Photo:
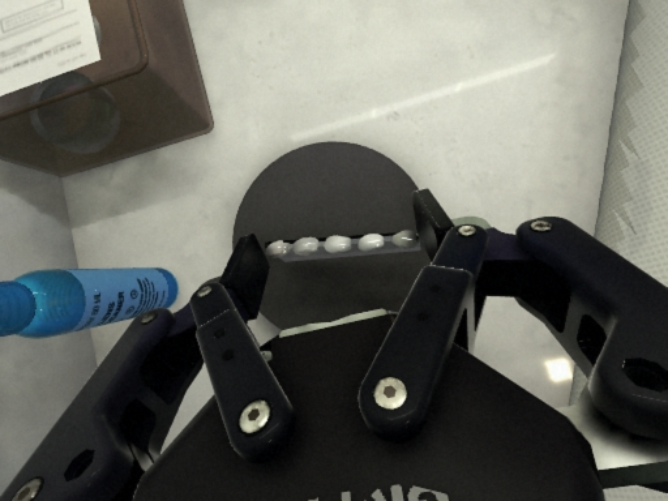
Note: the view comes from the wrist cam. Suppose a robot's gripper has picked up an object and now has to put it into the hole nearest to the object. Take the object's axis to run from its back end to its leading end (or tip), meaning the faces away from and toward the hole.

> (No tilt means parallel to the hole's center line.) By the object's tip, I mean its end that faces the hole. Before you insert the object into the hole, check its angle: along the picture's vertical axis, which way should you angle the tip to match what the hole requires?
Up
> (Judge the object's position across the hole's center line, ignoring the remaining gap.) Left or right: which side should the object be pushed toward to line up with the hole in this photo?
left
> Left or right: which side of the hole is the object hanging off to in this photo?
right
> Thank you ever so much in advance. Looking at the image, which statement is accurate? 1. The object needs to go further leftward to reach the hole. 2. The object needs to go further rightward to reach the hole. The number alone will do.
1
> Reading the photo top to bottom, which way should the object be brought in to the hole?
Toward the top
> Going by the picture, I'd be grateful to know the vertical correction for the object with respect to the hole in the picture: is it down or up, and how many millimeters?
Up, 8 mm
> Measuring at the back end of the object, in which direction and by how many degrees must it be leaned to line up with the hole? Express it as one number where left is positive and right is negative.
-8°
